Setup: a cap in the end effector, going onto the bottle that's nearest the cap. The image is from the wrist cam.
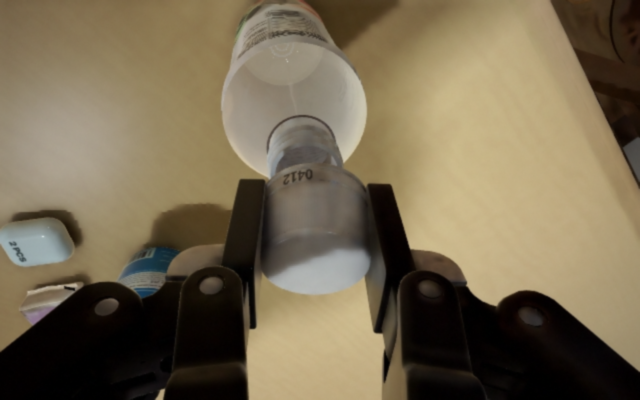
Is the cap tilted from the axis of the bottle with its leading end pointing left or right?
right
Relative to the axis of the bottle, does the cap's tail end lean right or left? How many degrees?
left, 8°
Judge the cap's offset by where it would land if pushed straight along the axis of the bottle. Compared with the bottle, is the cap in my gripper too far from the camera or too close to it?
It's too close to the camera.
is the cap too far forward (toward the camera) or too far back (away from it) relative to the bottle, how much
too far forward, 2 mm
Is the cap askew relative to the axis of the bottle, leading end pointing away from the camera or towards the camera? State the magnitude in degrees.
towards, 13°
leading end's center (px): (314, 202)
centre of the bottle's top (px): (306, 174)
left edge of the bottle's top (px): (270, 181)
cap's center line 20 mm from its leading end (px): (315, 256)
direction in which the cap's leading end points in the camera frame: [-0.02, -0.73, 0.69]
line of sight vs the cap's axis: 47°
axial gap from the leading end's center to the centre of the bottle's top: 21 mm
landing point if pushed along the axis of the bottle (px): (307, 169)
